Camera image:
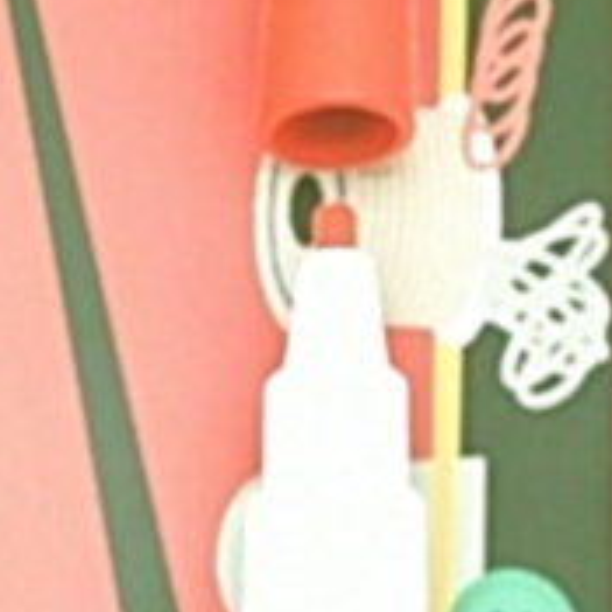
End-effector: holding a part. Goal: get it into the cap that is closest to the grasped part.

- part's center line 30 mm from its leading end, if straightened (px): (326, 523)

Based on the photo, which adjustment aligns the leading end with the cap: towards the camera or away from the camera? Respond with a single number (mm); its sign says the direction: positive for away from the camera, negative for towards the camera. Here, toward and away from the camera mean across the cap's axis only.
3.8

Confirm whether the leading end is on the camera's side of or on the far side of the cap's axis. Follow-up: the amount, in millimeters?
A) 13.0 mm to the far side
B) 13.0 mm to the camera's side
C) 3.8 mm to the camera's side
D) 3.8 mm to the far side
C

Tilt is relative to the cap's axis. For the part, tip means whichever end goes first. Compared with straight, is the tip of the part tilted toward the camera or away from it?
The tip is tilted 4° away from the camera.
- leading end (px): (336, 207)
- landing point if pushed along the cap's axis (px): (339, 116)
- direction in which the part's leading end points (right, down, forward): [0.06, -0.97, 0.24]
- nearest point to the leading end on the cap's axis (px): (332, 224)
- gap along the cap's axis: 9.0 mm
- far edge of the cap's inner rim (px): (334, 165)

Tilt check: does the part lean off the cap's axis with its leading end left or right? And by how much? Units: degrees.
left, 1°
